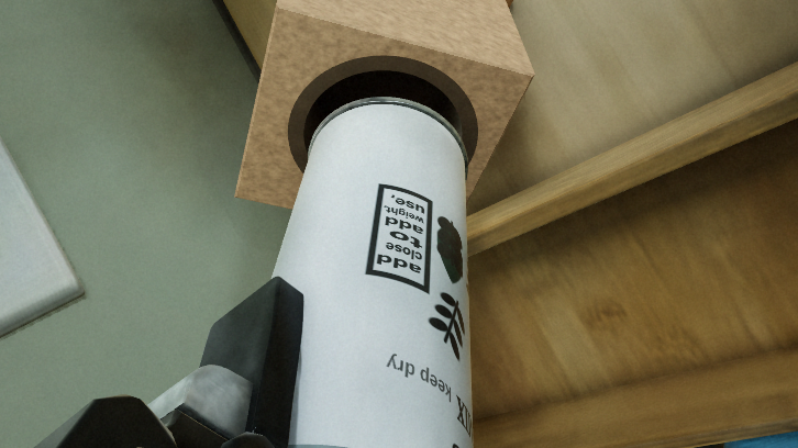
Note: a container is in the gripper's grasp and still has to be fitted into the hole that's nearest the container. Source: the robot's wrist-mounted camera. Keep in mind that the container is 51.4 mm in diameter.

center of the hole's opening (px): (382, 138)
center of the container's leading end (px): (387, 164)
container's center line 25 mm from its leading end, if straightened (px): (388, 218)
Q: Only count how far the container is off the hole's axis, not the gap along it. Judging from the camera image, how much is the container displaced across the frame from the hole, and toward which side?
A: 1.5 mm toward the right
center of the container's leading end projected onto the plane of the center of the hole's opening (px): (386, 122)
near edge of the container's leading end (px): (387, 96)
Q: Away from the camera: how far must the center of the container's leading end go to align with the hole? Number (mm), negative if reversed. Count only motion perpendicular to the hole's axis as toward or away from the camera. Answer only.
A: 7.3
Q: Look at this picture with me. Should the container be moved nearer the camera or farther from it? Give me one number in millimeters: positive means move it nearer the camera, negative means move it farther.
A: -7.3 mm
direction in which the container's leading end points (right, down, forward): [0.10, -0.57, 0.82]
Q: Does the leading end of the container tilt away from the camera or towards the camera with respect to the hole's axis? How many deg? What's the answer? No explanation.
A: 1° away
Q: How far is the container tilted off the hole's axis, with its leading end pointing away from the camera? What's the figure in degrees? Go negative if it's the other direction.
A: 1
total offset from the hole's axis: 7.5 mm
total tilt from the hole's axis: 6°
